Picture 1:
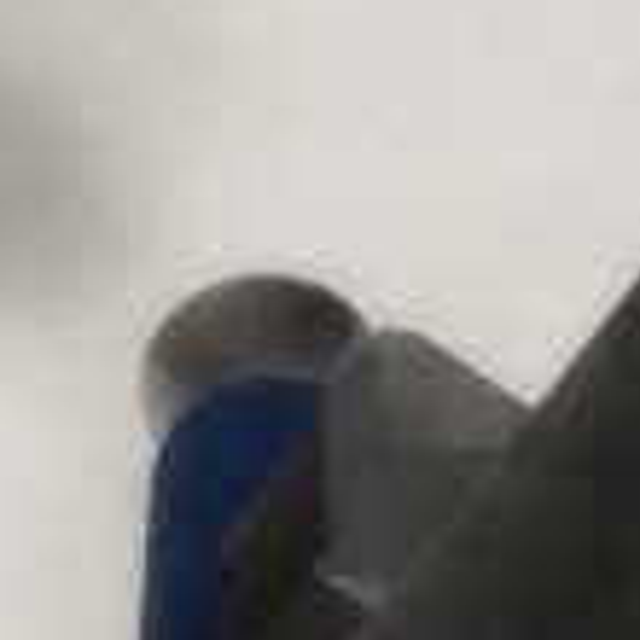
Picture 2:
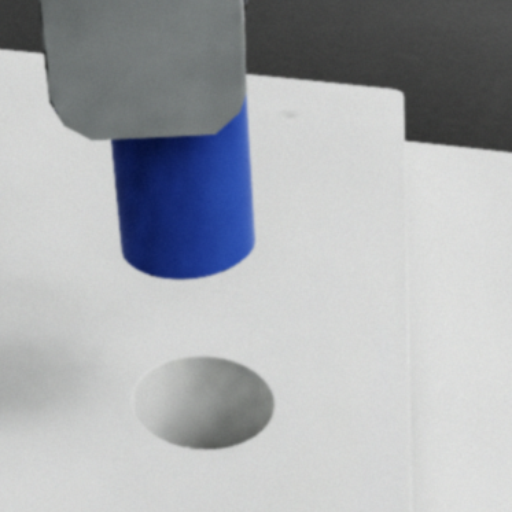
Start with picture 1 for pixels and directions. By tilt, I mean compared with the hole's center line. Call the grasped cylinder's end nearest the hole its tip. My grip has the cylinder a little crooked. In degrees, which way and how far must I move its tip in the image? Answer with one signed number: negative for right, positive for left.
4°
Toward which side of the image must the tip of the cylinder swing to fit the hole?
Left
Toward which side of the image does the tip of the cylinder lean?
Right
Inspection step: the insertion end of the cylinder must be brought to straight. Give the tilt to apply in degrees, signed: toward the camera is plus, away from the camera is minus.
4°
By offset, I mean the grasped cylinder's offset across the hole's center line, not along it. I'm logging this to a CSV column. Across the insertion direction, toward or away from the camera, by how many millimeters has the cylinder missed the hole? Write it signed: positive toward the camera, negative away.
4
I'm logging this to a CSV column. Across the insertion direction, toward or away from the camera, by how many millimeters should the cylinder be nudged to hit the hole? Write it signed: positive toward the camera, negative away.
-4
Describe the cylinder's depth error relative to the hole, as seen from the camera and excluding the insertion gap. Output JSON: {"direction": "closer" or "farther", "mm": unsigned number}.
{"direction": "closer", "mm": 4}
